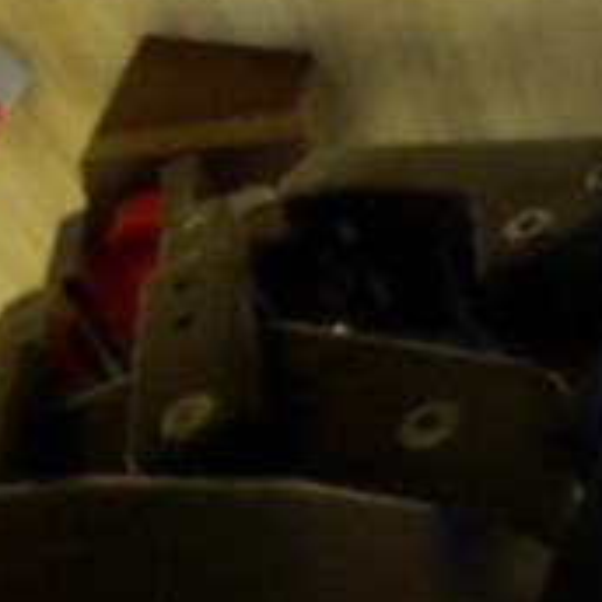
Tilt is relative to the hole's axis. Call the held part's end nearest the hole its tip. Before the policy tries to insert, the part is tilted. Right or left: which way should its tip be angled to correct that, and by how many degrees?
Right, 3 degrees
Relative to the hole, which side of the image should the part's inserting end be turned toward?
Right
